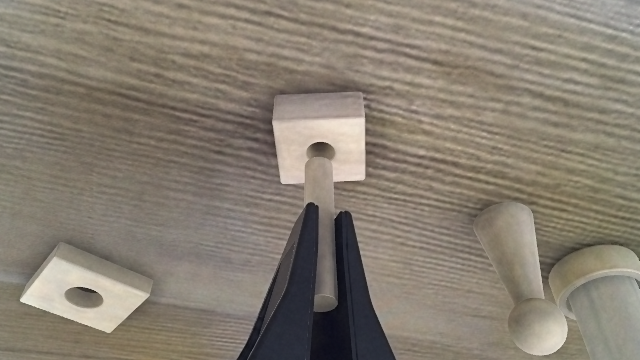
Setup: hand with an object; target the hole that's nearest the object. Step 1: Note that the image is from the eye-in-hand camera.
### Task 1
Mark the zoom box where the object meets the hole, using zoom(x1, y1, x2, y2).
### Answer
zoom(220, 70, 420, 270)
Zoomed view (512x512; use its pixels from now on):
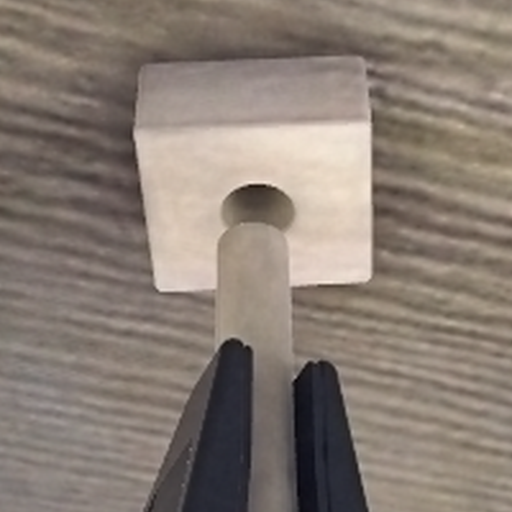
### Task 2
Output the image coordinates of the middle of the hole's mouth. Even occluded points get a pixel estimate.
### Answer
(257, 214)
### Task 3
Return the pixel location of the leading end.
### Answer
(252, 244)
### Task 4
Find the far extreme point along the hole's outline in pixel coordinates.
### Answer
(257, 242)
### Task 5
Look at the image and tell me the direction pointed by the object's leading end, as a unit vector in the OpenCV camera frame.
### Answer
[-0.02, -0.75, 0.66]
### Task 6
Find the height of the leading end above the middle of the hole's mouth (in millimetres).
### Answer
13 mm
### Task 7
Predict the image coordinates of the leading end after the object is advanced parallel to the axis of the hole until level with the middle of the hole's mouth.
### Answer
(252, 174)
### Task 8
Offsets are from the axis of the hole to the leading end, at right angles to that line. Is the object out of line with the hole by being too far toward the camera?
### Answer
Yes
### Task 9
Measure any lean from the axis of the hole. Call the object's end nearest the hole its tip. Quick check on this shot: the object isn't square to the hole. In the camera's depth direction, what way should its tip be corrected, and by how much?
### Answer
Away from the camera, 5°
